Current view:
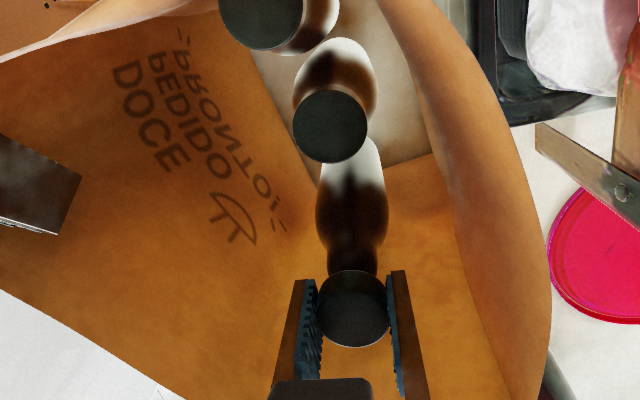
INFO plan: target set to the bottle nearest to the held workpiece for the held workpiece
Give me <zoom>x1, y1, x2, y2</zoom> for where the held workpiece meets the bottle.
<zoom>300, 220, 440, 360</zoom>
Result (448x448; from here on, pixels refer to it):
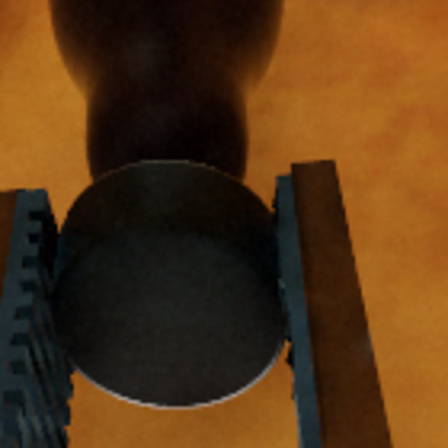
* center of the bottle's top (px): [167, 180]
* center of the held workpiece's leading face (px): [170, 248]
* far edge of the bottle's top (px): [168, 232]
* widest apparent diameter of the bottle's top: 133 px
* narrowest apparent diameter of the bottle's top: 106 px
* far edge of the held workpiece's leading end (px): [171, 332]
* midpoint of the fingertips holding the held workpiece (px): [167, 240]
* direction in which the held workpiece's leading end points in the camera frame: [0.10, -0.44, 0.89]
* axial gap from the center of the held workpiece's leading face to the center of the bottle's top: 21 mm
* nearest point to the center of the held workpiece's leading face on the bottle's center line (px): [168, 272]
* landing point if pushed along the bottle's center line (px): [168, 157]

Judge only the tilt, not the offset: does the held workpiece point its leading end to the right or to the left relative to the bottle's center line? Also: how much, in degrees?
right, 2°

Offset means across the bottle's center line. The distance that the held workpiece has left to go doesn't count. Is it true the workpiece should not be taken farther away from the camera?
No
